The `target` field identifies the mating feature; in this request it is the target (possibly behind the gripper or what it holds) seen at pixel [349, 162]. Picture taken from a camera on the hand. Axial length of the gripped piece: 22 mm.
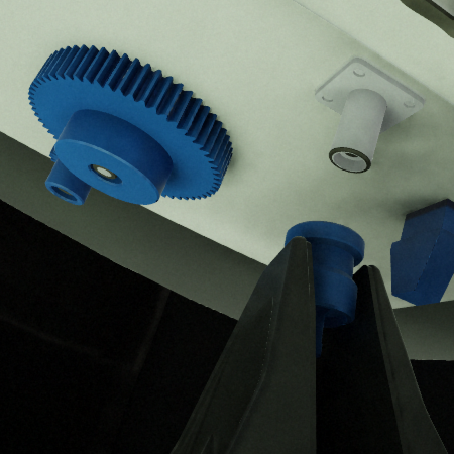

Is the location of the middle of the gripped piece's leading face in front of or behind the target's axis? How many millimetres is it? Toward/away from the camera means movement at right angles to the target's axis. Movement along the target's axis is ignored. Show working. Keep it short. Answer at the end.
Leading end at (325, 238), target at (349, 162)
Gap along the axis ≈ 14.8 mm
Pushed straight on, it lands at (346, 171)
Its miss has a component of 9.4 px away from the viewer
Scale that way ≈ 2.48 px/mm
Offset = 9.4 / 2.48 = 3.8 mm
Answer: behind, 3.8 mm

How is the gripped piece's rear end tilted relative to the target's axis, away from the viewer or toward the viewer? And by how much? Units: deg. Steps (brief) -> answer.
Leading end at (325, 238)
10 mm back along its center line: (318, 288)
If it were straight, that would be at (310, 288)
The difference has a component of 1.5 px toward the viewer
At about 1.44 px/mm, that's 1.5 / 1.44 = 1.0 mm
Its rear end leans asin(1.0 / 10) = 6° that way, so its leading end points away from the viewer
Answer: toward, 6 degrees

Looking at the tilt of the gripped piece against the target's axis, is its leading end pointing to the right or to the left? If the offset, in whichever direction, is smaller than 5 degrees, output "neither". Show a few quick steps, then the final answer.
Leading end at (325, 238)
10 mm back along its center line: (318, 288)
If it were straight, that would be at (310, 288)
The difference has a component of 7.6 px to the right
At about 5.63 px/mm, that's 7.6 / 5.63 = 1.3 mm
Its rear end leans asin(1.3 / 10) = 7° that way, so its leading end points to the left
Answer: left

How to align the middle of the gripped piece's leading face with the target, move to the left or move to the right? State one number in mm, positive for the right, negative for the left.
0.1
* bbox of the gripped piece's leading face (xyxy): [286, 219, 365, 255]
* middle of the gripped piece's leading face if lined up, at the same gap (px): (328, 231)
